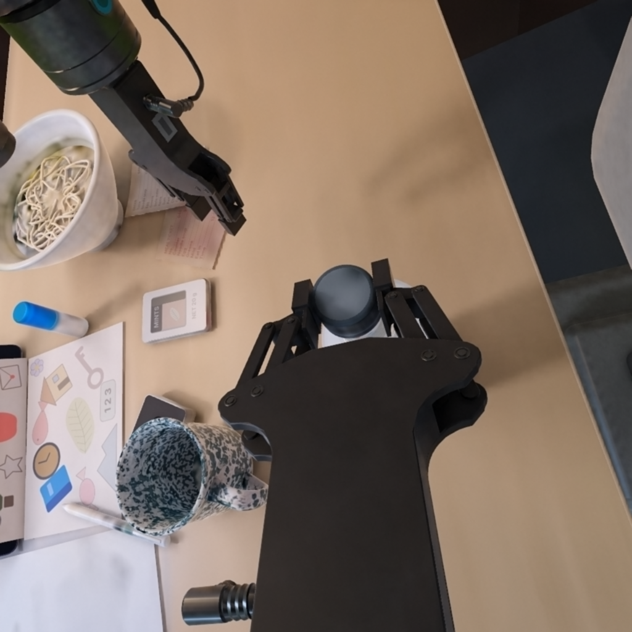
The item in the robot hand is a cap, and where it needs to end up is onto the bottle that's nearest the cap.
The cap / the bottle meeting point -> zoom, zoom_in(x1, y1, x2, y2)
zoom_in(300, 270, 400, 370)
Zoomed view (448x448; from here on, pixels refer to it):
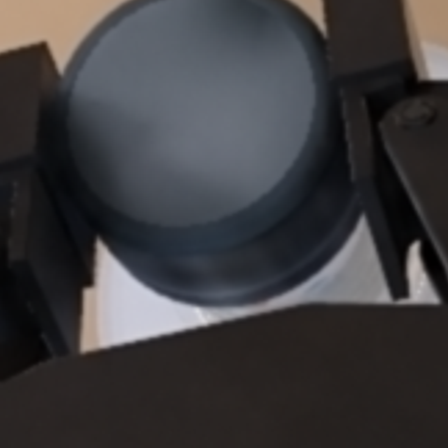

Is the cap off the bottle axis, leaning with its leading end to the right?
No

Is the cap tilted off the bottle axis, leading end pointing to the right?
No

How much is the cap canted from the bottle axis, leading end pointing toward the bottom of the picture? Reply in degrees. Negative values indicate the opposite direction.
6

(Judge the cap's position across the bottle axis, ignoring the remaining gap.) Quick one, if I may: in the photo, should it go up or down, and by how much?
Down, 2.1 mm

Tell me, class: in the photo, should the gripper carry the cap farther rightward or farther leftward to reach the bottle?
It should carry it farther rightward.

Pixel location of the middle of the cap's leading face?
(231, 172)

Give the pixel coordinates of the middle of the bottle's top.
(260, 207)

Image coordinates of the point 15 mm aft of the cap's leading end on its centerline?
(195, 117)

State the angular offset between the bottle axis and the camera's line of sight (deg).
22°

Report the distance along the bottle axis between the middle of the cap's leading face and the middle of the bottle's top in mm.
6.9 mm

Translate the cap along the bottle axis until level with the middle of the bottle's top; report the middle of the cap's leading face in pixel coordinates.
(249, 189)

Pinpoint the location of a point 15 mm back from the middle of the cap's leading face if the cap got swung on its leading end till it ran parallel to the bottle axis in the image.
(189, 132)

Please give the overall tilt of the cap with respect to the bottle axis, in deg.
6°
